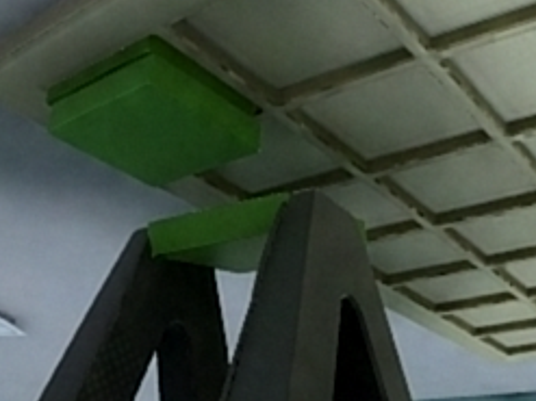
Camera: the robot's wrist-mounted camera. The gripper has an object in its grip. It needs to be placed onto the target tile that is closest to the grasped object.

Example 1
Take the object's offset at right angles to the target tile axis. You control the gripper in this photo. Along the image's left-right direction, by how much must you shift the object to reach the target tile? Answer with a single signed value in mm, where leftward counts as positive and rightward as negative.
+18.3 mm
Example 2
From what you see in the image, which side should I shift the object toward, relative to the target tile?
The left
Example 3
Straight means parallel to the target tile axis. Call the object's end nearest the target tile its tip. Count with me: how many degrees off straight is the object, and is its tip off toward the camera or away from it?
10 degrees, toward the camera.
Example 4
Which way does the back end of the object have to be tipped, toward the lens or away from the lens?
Toward the lens
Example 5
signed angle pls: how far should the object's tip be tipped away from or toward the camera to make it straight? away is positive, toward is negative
+10°
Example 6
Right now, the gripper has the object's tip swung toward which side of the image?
Left
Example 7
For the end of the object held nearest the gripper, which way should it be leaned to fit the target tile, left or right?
left
